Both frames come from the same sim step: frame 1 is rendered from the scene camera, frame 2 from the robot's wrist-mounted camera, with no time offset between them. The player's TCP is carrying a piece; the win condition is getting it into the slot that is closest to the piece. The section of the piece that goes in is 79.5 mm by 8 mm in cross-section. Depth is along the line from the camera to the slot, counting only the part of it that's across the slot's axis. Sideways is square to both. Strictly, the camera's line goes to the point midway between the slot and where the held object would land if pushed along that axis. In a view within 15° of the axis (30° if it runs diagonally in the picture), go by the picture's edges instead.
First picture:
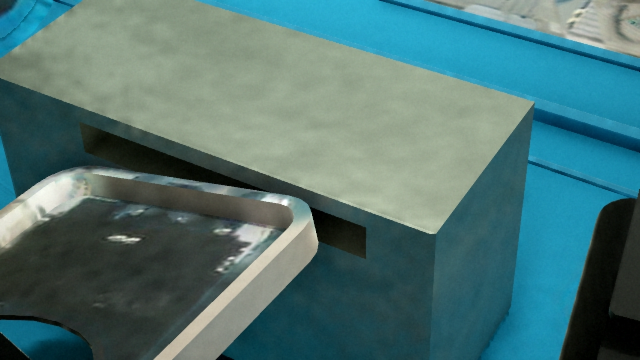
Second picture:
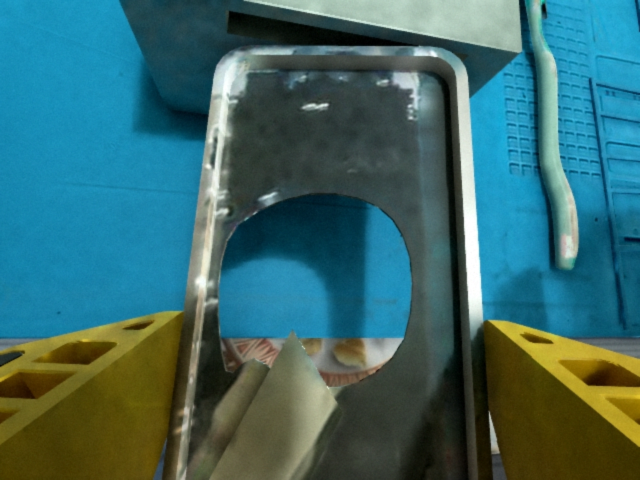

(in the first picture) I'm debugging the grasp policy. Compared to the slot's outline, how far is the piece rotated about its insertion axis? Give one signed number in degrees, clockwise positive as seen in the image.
-14°
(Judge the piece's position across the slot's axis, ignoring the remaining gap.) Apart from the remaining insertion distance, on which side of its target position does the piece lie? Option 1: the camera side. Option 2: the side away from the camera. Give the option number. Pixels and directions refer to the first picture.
2
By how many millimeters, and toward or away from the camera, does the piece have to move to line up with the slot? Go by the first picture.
2.8 mm toward the camera.
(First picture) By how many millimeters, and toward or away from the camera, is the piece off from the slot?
2.8 mm away from the camera.
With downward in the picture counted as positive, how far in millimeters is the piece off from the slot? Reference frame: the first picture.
-2.5 mm
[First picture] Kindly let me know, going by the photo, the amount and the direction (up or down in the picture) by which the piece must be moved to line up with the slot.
Down, 2.5 mm
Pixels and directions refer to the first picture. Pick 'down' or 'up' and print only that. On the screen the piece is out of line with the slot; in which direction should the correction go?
down
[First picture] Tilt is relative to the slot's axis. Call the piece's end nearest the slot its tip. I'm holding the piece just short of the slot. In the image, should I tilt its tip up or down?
Up
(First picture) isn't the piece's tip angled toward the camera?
no
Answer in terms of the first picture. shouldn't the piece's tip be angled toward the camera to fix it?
yes
